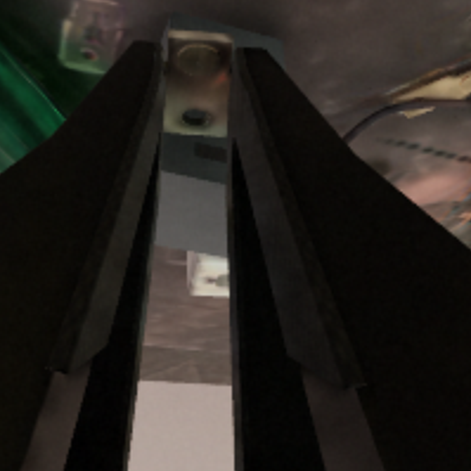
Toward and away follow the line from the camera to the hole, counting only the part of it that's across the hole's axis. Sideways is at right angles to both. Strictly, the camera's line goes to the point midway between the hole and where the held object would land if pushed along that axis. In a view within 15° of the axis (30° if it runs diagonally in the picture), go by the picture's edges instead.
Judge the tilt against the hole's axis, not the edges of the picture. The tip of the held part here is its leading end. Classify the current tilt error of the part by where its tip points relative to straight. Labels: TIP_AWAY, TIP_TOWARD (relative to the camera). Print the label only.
TIP_AWAY
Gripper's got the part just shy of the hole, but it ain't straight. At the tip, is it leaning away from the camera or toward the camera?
Away
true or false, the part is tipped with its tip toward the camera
false
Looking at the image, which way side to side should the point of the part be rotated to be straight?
Left
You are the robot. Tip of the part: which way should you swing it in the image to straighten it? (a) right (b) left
b
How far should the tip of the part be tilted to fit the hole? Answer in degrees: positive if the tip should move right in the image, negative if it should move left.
-13°
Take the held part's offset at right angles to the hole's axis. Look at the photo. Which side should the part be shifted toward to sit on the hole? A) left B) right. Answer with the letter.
B
